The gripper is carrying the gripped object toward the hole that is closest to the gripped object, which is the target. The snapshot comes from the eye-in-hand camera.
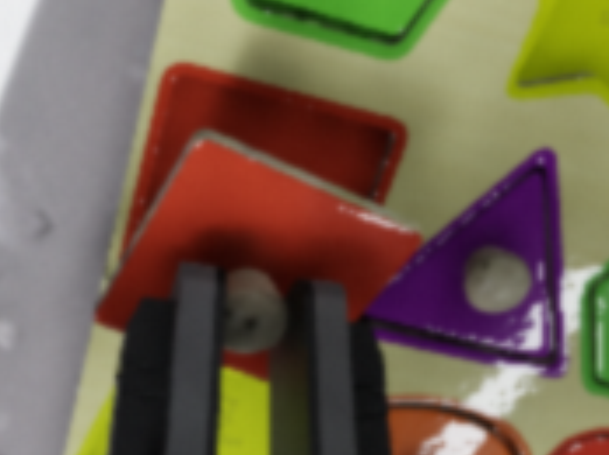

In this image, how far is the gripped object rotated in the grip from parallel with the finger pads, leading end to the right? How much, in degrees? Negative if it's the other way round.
0

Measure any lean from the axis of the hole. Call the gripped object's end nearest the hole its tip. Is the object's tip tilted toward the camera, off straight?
Yes.

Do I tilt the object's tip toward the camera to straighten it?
No.

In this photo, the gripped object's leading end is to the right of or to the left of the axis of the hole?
Left

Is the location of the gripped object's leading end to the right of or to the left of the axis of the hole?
Left

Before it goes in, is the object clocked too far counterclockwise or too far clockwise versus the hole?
clockwise

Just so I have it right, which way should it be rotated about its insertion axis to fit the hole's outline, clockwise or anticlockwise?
Anticlockwise

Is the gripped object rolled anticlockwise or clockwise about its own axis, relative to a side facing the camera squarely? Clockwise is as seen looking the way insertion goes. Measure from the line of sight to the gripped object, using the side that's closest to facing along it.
Clockwise

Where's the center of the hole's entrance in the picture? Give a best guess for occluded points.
x=257, y=207

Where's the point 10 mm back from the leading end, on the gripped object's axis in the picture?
x=256, y=308

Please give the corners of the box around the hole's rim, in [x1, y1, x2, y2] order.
[125, 70, 400, 322]

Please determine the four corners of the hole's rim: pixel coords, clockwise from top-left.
x=174, y=70, x=400, y=131, x=327, y=322, x=125, y=278

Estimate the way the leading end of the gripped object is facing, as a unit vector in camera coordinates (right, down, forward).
[-0.06, -0.65, 0.76]

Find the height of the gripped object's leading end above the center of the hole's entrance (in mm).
26.4

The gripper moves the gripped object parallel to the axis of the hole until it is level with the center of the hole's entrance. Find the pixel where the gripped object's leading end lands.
x=245, y=207

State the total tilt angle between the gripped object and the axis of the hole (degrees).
13
